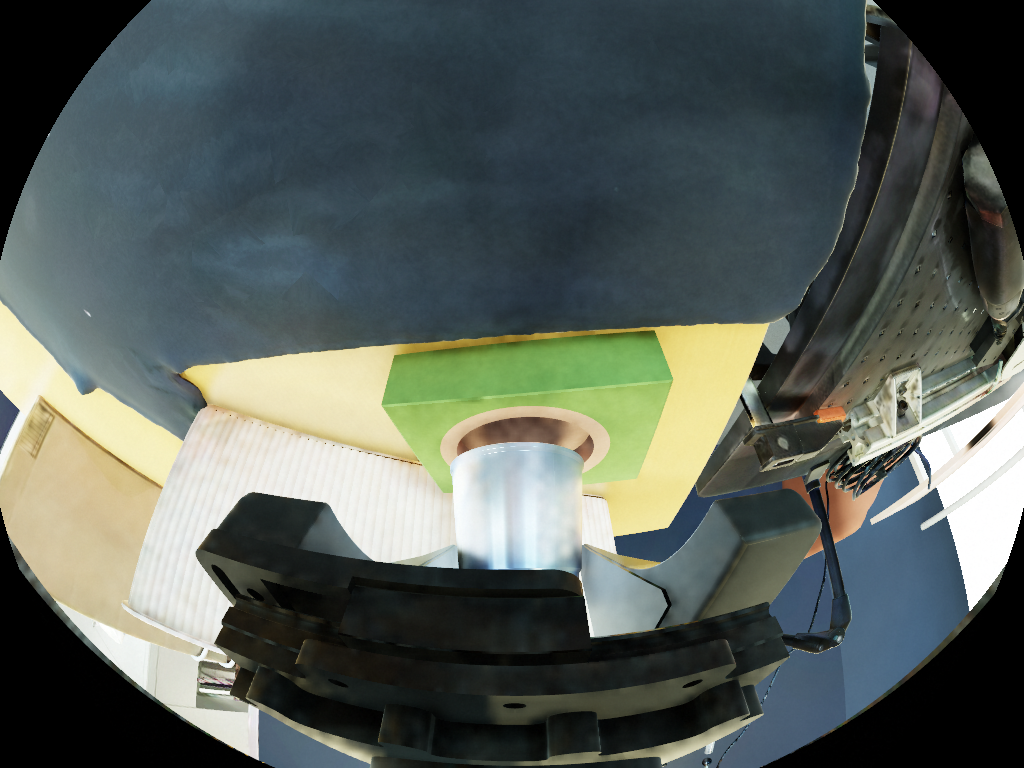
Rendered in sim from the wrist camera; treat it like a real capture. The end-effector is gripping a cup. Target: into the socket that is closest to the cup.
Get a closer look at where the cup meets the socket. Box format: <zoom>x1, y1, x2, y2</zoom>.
<zoom>380, 370, 650, 640</zoom>
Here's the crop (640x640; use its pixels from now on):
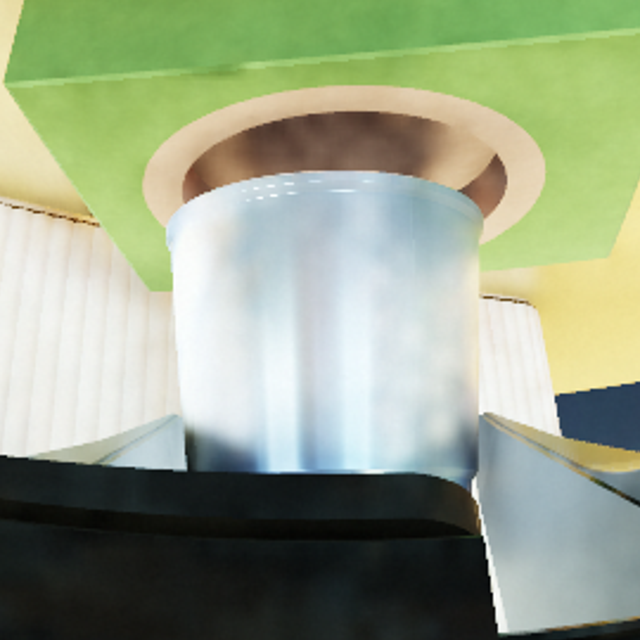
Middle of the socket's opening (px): (344, 198)
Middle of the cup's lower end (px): (324, 233)
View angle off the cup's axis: 68.6 degrees
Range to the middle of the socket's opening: 19.0 cm
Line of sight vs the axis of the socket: 61.5 degrees
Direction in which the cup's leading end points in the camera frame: [-0.03, -0.82, 0.57]
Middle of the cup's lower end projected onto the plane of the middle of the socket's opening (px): (323, 191)
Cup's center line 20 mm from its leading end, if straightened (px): (326, 322)
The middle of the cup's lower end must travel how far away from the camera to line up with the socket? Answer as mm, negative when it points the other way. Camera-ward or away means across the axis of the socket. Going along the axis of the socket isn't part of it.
3.5
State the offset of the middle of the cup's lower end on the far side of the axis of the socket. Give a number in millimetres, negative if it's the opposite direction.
-3.5
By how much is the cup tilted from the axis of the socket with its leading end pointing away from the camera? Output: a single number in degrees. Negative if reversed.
-4.8
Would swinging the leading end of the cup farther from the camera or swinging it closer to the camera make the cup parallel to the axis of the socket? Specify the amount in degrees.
4.8 degrees farther
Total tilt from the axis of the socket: 4.8 degrees
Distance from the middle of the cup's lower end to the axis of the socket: 5.7 mm
